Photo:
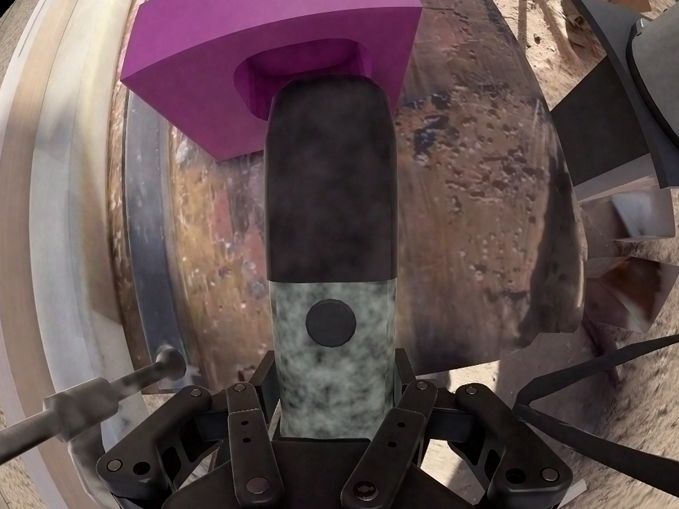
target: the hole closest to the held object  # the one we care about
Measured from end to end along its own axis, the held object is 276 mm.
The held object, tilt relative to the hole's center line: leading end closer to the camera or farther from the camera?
closer
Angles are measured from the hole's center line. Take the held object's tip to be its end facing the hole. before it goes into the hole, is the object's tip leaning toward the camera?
yes
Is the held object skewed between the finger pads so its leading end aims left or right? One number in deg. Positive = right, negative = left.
1
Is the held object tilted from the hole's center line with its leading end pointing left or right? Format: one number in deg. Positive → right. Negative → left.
8
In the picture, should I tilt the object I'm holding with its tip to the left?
Yes
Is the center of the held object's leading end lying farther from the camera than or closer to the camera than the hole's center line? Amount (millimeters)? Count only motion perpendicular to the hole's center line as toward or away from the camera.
3.2 mm farther
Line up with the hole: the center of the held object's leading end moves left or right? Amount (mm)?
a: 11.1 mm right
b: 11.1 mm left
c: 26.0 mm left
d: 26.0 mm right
b
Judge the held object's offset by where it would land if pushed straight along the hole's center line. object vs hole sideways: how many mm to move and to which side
11.1 mm, left
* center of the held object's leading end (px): x=331, y=94
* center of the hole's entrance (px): x=305, y=85
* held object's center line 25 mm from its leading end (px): x=331, y=142
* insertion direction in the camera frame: [-0.16, -0.99, -0.06]
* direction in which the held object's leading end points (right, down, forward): [-0.01, -0.98, -0.22]
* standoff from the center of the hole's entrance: 6.0 mm
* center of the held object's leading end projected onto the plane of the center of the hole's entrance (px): x=329, y=85
